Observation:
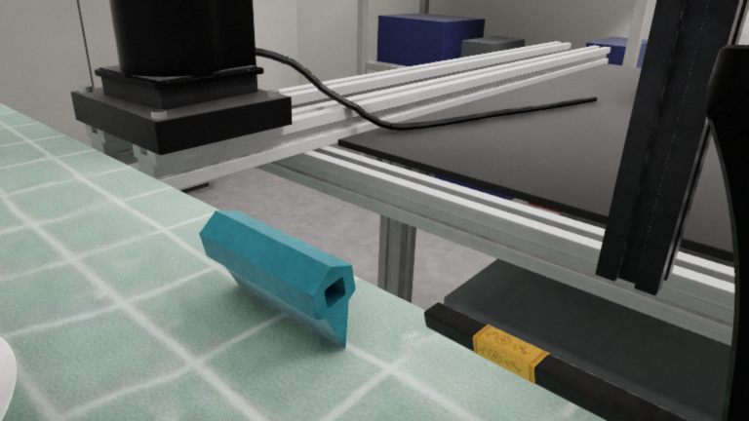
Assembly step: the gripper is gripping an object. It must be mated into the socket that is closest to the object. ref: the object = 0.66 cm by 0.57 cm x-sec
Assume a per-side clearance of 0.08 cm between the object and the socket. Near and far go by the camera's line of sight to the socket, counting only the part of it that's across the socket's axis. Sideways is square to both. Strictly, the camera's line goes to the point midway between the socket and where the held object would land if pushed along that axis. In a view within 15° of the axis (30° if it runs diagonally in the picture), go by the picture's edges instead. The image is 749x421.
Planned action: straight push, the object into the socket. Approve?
No. Tilt the object's rear end 12° farther from the camera, pivoting on its leading end. Twist it 2° counterclockwise, as seen from its rear end. Shift the object 7.0 mm down in the image and 5.7 mm closer to the camera. Then guide it straight in.

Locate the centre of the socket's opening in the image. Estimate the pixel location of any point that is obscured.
(335, 292)

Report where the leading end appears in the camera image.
(431, 313)

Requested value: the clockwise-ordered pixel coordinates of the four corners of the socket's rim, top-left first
(323, 290), (342, 275), (346, 293), (327, 309)

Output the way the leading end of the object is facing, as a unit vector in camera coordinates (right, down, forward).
[-0.64, -0.21, 0.74]

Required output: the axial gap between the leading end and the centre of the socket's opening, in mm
29.1 mm

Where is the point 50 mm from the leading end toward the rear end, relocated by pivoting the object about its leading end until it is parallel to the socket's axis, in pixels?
(611, 401)

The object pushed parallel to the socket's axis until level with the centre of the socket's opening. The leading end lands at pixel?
(355, 276)

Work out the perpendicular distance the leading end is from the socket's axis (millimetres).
9.1 mm
